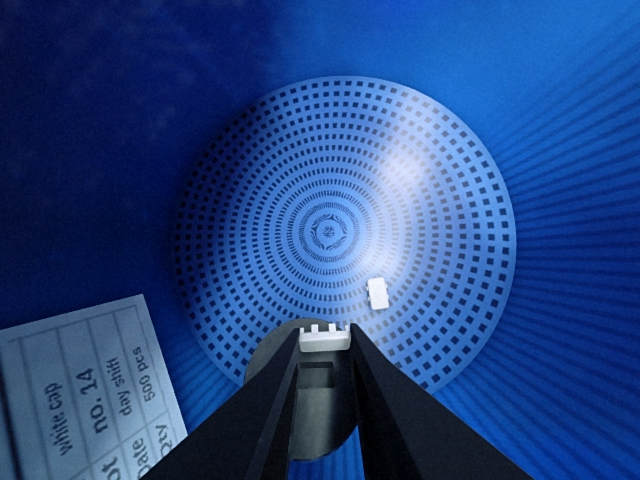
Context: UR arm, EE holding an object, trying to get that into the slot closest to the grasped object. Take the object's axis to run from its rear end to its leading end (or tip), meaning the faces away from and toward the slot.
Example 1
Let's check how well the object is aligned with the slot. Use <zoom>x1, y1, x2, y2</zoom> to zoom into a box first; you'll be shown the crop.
<zoom>230, 260, 390, 420</zoom>
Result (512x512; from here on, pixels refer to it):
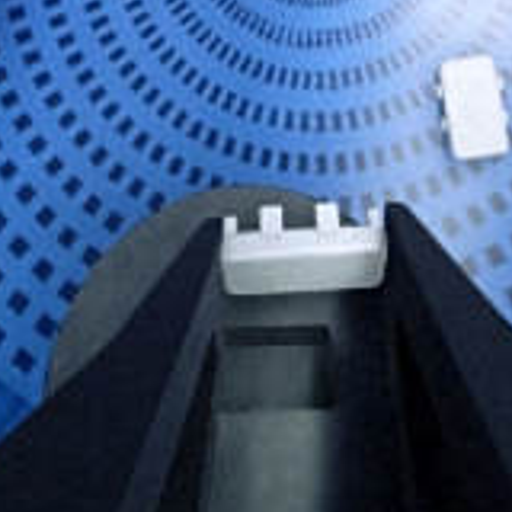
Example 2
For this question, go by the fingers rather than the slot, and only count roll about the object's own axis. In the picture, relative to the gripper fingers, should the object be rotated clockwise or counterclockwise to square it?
It should be rotated clockwise.
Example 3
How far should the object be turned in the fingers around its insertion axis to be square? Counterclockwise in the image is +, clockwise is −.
-4°
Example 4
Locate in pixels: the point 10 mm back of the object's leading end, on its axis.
(303, 244)
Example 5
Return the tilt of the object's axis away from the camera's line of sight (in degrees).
22 deg
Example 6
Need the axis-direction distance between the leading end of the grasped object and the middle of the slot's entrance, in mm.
2.7 mm
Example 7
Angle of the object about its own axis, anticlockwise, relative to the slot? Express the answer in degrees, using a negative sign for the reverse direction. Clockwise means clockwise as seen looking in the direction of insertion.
1
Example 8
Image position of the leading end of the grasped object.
(303, 272)
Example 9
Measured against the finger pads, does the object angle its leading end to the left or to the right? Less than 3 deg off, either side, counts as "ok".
ok
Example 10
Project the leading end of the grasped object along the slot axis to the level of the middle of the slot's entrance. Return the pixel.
(303, 279)
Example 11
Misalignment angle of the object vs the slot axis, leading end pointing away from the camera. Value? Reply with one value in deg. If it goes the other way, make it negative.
-1
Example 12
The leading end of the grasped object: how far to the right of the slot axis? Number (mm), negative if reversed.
10.3
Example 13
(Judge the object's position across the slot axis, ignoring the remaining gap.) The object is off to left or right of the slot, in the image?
Right
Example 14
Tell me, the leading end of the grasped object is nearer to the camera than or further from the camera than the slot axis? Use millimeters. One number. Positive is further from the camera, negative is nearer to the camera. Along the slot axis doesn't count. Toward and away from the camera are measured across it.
11.6
